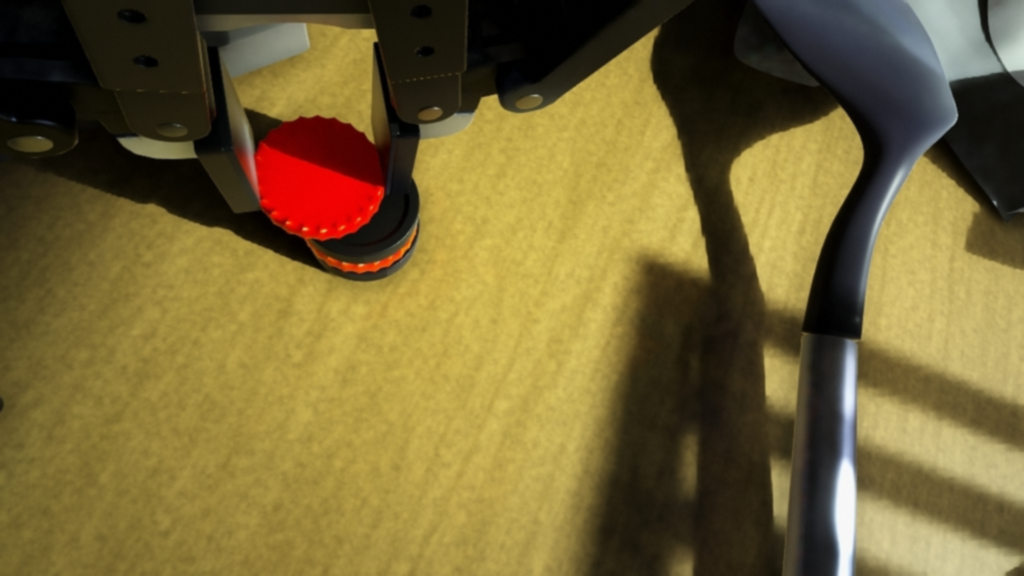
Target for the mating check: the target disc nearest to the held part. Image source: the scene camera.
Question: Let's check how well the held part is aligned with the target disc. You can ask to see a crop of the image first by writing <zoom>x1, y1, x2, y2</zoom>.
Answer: <zoom>160, 0, 520, 360</zoom>
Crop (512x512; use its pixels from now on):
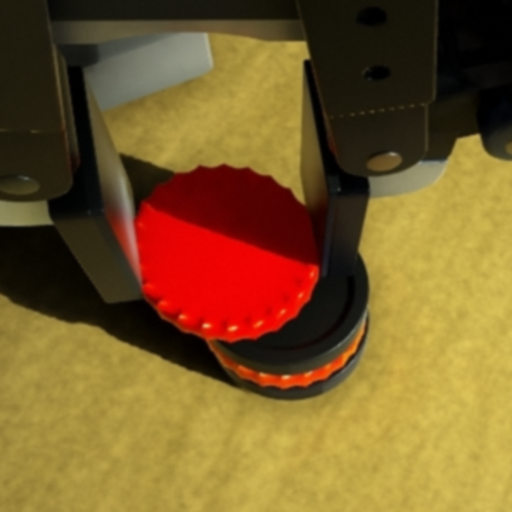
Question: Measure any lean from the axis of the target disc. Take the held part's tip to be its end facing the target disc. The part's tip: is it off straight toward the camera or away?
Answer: Away, by 3°.
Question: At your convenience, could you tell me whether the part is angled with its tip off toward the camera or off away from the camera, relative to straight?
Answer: Away
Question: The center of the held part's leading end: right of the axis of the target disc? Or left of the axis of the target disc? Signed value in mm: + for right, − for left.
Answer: -8.6
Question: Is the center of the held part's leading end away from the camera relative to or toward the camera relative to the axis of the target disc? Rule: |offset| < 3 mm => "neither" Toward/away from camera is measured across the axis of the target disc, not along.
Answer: Away
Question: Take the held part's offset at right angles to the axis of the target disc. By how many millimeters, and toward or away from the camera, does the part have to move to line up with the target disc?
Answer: 4.7 mm toward the camera.
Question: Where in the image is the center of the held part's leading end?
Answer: [229, 260]
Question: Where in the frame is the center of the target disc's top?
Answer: [282, 283]
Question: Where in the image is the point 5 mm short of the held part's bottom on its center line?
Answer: [226, 247]
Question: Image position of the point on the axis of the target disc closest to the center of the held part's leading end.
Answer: [281, 277]
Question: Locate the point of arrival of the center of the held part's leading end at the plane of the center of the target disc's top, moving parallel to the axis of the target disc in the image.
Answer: [230, 266]
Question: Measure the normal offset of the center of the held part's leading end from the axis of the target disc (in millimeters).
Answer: 9.8 mm
